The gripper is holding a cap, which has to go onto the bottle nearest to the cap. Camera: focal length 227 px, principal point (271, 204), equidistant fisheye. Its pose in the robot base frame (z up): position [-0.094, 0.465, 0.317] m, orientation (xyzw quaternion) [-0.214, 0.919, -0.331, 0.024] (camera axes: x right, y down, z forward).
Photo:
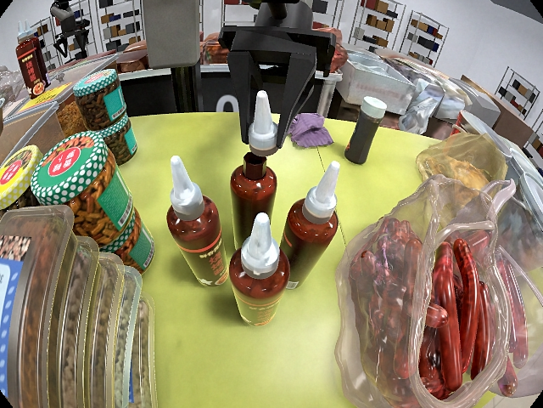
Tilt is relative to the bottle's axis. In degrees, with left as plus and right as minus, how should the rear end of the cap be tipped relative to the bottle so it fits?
-6°
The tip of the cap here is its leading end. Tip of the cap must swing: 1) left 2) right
1
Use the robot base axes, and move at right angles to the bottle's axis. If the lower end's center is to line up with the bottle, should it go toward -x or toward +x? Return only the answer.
+x
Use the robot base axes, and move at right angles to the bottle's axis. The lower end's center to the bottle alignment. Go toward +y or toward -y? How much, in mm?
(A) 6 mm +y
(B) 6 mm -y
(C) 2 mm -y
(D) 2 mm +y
A
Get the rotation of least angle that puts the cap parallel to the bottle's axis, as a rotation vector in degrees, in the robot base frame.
[10, -2, 0]
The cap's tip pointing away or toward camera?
away
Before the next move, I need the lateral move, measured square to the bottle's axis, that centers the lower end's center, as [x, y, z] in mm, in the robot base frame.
[5.8, 6.2, 0.0]
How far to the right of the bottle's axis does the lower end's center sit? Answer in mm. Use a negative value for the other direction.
+8
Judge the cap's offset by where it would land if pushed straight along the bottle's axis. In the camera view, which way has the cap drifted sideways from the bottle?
To the right
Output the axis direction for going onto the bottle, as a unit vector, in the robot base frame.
[0.00, 0.00, -1.00]
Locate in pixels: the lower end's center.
(264, 145)
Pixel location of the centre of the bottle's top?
(255, 158)
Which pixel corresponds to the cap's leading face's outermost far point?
(264, 135)
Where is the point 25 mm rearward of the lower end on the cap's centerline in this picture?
(263, 125)
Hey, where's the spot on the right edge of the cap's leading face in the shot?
(279, 145)
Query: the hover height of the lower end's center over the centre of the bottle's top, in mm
13
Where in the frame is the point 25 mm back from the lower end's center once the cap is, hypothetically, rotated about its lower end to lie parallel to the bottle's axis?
(266, 122)
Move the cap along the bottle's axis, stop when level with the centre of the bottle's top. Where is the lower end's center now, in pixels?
(263, 156)
